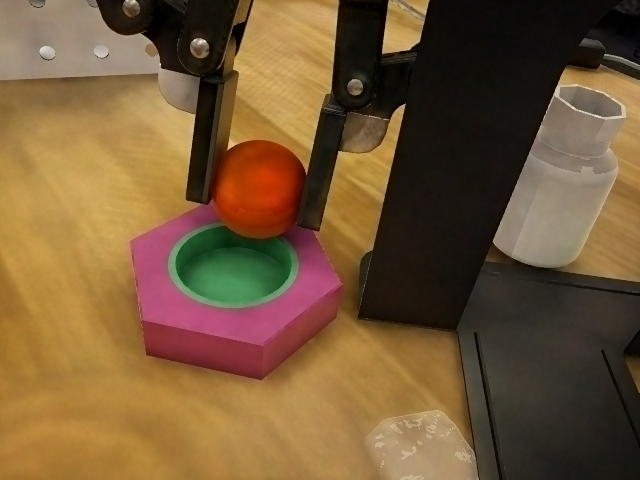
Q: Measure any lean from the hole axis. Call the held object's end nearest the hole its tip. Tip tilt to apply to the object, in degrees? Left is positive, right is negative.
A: +2°
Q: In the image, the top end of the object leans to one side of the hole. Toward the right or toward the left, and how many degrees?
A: Toward the left, 2°
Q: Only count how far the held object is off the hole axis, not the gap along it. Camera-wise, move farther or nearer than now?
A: Nearer
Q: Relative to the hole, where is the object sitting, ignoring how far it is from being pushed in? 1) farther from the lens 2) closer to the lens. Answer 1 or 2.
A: 1
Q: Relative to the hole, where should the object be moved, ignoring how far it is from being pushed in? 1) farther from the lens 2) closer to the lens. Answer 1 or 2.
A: 2
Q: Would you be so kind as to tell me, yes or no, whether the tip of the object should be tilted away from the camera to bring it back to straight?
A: No
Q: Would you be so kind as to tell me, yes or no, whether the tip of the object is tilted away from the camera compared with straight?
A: Yes
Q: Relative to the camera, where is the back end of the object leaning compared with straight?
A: Toward the camera
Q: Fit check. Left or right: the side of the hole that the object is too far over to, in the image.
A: Right
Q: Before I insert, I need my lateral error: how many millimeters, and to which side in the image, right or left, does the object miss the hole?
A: 7.2 mm, right
